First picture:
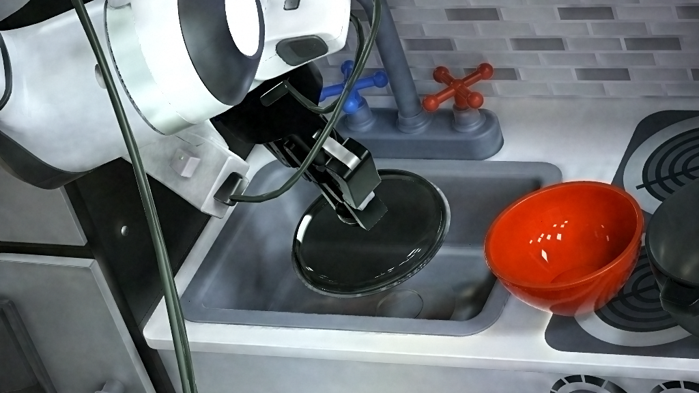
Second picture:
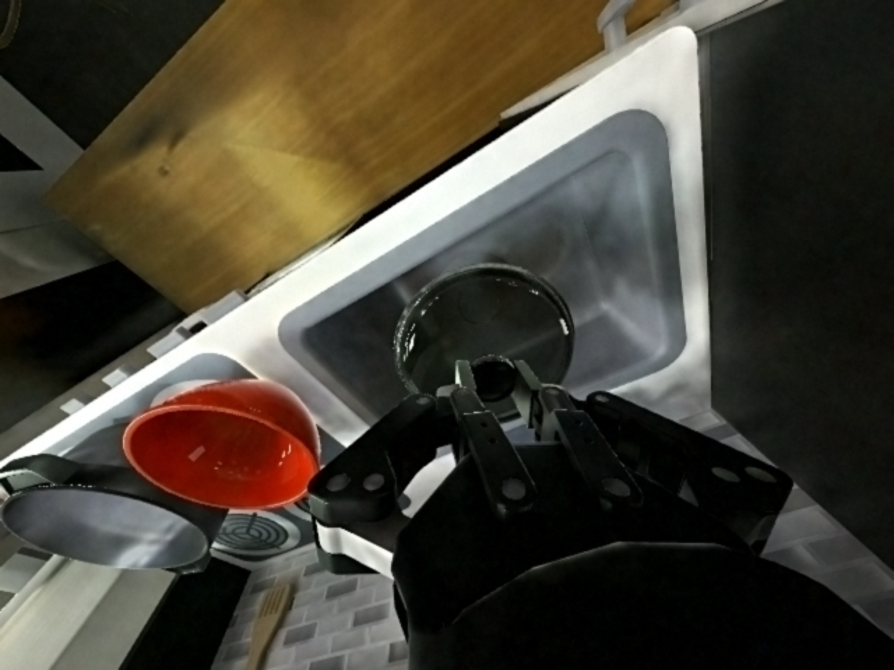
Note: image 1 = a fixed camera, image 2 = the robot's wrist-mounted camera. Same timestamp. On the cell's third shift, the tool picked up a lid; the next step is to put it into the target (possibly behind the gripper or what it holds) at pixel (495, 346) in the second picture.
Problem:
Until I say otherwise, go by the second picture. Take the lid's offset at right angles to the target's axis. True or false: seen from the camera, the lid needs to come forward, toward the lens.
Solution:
False
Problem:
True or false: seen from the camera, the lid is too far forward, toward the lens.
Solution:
True
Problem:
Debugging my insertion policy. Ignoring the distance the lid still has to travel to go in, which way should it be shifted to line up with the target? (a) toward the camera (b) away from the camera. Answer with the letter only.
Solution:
b
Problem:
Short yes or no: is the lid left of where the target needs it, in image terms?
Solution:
Yes
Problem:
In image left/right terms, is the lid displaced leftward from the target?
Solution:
Yes
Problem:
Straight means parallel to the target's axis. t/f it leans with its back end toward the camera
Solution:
true
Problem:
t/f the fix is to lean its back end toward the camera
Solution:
false
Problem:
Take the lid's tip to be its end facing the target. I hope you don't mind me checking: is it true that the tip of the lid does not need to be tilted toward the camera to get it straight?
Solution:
No
